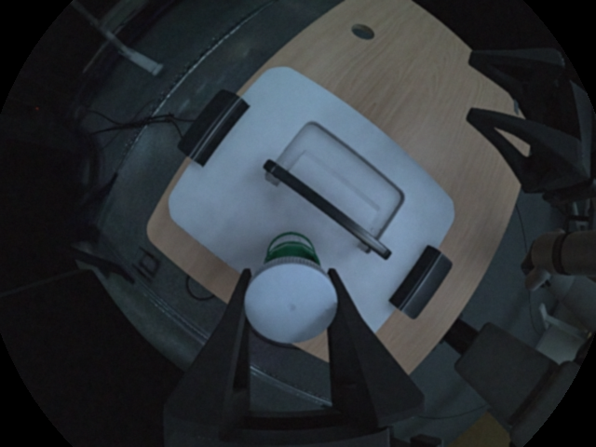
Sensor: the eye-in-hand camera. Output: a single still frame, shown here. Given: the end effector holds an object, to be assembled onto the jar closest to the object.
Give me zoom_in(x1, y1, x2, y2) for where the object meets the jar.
zoom_in(190, 170, 360, 340)
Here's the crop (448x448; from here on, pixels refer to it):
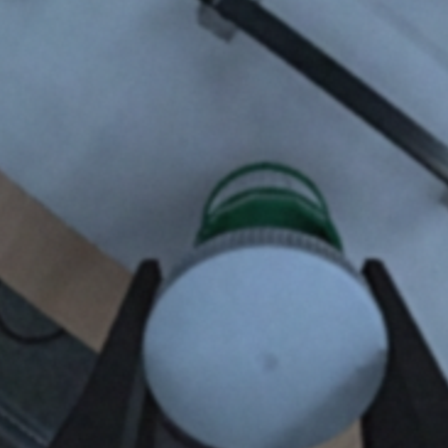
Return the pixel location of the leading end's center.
x=264, y=337
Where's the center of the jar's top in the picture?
x=269, y=275
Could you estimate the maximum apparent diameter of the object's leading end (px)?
229 px
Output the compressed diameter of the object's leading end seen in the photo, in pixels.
201 px
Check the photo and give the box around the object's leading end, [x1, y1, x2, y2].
[150, 227, 378, 429]
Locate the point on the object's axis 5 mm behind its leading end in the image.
x=264, y=351
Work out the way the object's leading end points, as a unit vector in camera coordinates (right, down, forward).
[-0.06, -0.13, 0.99]
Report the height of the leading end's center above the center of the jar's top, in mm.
28 mm
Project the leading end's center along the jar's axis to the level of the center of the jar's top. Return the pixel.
x=262, y=286
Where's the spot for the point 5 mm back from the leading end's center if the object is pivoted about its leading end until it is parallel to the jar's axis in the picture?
x=264, y=349
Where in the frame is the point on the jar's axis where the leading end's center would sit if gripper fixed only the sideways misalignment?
x=272, y=323
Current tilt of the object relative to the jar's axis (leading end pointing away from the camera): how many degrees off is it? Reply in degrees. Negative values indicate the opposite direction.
-3
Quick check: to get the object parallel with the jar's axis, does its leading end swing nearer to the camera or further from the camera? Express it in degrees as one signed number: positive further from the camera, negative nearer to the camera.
+3
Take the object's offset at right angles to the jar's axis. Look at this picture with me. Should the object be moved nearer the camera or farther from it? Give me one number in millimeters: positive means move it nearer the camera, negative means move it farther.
+3 mm
